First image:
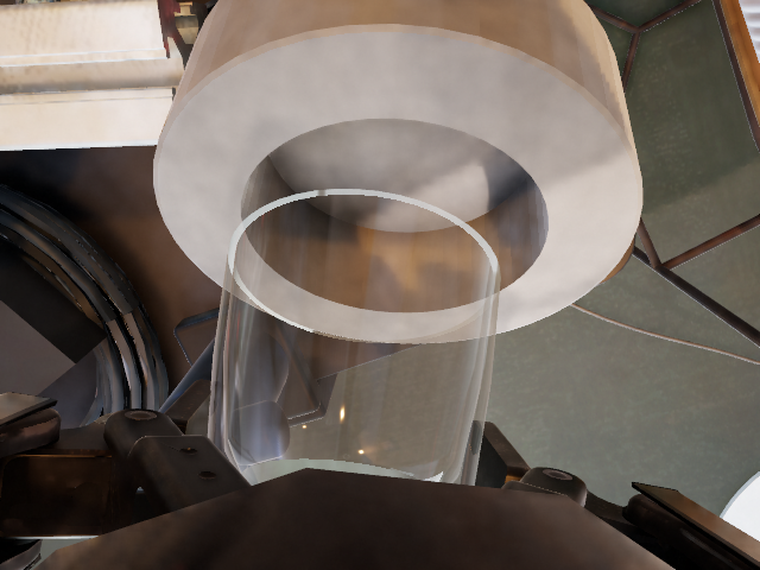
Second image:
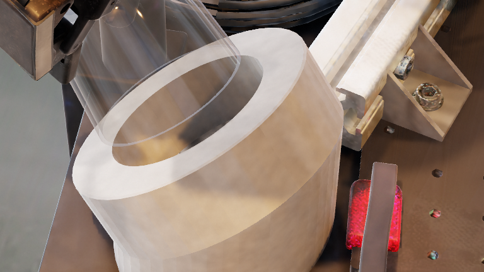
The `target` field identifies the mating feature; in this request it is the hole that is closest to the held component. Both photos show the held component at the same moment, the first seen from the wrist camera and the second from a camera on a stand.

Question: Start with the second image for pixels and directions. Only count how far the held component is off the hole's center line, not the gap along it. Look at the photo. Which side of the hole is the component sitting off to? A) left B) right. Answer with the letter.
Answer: A

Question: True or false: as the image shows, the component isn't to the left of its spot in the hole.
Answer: False

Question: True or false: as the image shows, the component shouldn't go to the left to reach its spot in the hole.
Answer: True

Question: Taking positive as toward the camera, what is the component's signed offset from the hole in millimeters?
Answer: -18 mm

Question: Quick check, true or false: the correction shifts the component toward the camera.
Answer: True
